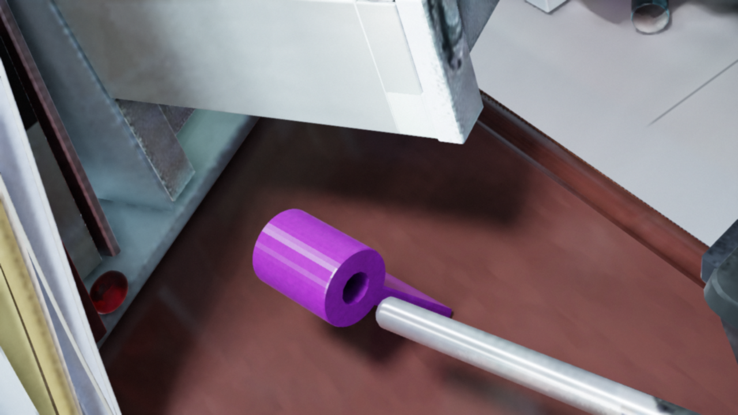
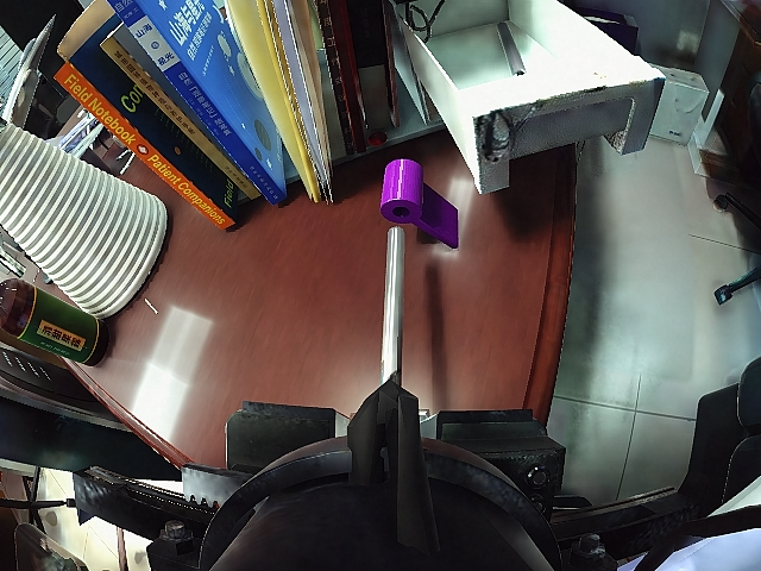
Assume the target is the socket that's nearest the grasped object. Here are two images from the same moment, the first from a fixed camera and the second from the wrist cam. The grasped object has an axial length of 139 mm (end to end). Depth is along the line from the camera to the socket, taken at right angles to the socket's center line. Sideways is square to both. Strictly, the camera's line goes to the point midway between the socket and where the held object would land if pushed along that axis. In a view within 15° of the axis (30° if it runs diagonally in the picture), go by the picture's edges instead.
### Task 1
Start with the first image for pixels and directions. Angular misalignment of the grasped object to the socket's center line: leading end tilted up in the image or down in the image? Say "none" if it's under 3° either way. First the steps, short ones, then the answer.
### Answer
Leading end at (382, 310)
50 mm back along its center line: (519, 364)
If it were straight, that would be at (515, 388)
The difference has a component of 22.9 px up in the image
At about 3.76 px/mm, that's 22.9 / 3.76 = 6.1 mm
Its rear end leans asin(6.1 / 50) = 7° that way, so its leading end points down in the image
Answer: down
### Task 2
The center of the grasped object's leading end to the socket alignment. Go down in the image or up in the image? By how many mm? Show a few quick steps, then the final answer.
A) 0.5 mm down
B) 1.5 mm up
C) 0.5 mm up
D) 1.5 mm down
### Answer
Leading end at (382, 310), socket at (355, 288)
Gap along the axis ≈ 13.5 mm
Pushed straight in, it lands at (351, 291)
Its miss has a component of 4.9 px down in the image
Scale that way ≈ 3.3 px/mm
Offset = 4.9 / 3.3 = 1.5 mm
Answer: B
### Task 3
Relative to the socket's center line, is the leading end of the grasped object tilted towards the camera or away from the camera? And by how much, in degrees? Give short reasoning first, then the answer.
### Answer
If it were straight, the grasped object would be seen about 55° from end-on
It's seen about 51° from end-on
Its rear end leans 55 - 51 = 4° towards the camera, so its leading end points away from the camera
Answer: 4° away
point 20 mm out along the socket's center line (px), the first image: (403, 316)
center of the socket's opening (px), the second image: (401, 212)
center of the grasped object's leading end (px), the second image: (396, 229)
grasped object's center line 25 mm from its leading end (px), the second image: (395, 263)
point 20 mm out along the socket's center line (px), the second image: (398, 239)
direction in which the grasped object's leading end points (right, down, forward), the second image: [0.05, -0.85, 0.53]
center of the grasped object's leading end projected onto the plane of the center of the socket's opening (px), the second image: (398, 211)
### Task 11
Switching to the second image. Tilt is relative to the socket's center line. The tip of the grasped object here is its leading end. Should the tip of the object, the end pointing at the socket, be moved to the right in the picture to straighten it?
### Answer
Yes
